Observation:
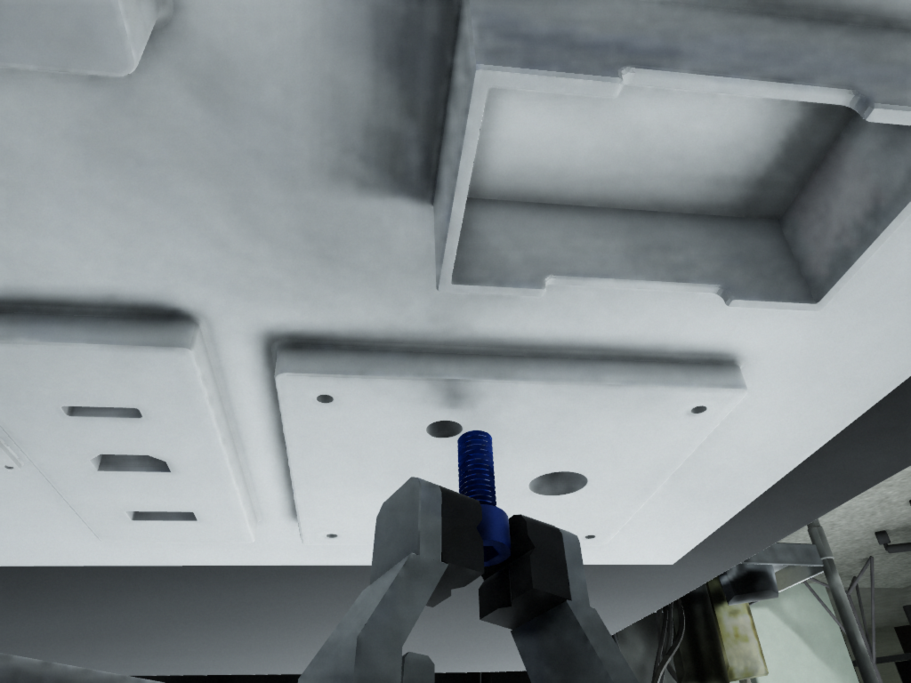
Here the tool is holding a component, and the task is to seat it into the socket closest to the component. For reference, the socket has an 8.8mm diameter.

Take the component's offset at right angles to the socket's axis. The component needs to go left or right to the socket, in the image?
Left
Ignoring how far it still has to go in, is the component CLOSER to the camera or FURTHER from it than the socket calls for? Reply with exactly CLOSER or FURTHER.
CLOSER
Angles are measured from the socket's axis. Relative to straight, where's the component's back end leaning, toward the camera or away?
It's leaning toward the camera.
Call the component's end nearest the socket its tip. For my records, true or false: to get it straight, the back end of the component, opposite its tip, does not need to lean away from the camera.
False
